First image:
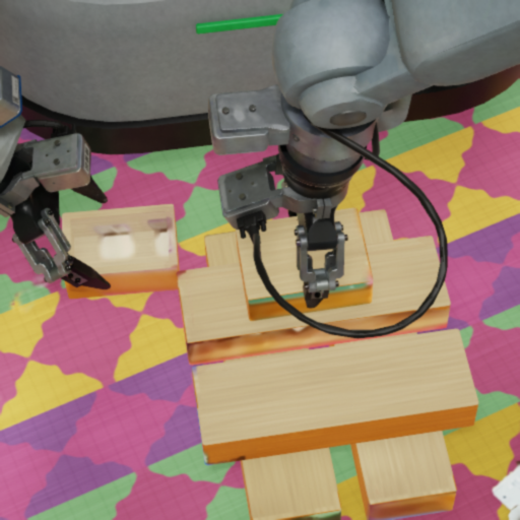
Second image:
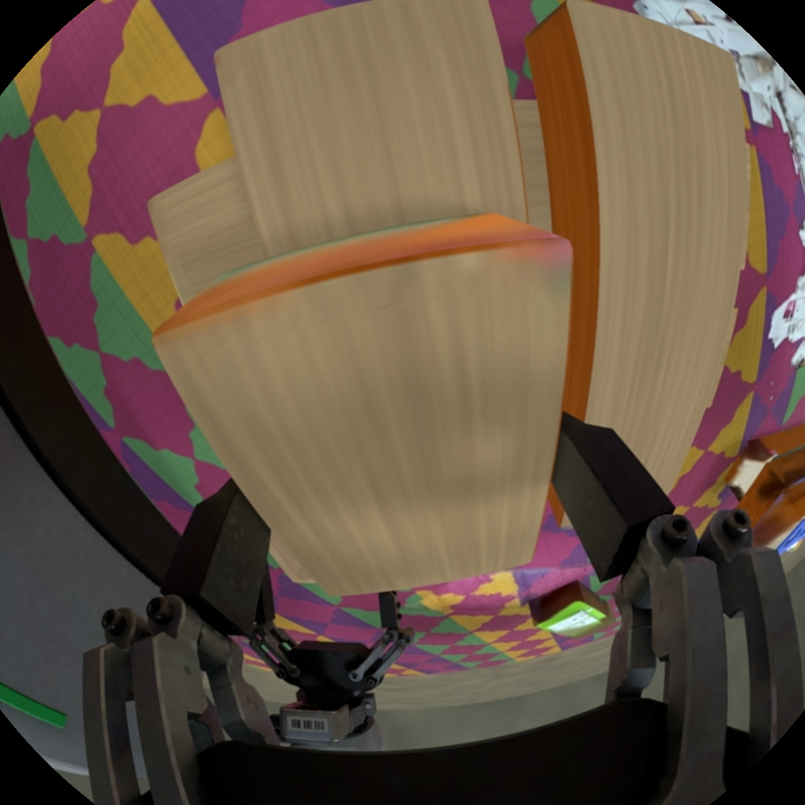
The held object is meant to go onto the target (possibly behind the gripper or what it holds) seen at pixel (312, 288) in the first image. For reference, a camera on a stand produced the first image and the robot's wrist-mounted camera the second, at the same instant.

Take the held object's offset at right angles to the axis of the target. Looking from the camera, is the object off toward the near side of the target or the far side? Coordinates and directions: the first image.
Far side
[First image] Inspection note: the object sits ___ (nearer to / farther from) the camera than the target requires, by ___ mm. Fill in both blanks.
Farther from, 10 mm
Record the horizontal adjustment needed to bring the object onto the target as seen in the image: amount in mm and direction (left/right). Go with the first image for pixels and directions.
8 mm right
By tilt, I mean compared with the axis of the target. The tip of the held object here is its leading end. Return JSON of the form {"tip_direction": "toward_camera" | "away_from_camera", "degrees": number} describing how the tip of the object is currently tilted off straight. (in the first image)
{"tip_direction": "away_from_camera", "degrees": 3}
